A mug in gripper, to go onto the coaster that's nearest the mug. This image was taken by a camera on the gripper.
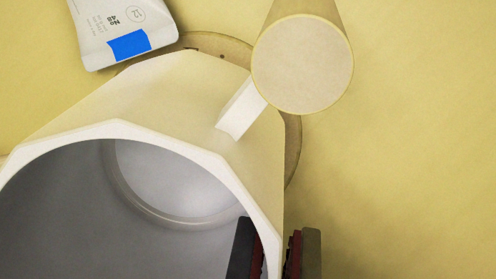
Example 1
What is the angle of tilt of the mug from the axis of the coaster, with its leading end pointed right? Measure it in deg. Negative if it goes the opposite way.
0
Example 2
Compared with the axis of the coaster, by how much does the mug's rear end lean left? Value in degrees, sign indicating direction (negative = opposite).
0
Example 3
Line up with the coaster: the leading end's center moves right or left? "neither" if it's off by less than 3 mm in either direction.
neither
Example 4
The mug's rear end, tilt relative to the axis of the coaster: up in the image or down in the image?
down
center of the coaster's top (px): (199, 135)
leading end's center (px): (189, 146)
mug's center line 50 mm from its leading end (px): (166, 192)
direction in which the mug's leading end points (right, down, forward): [0.06, -0.28, 0.96]
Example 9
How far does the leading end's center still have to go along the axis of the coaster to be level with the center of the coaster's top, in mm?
Unclear when looking along the axis: probably 11 to 39 mm. A side view would settle it.
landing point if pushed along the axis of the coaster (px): (199, 134)
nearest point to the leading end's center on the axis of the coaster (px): (189, 147)
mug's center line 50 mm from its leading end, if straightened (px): (166, 173)
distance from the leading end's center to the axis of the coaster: 0.5 mm
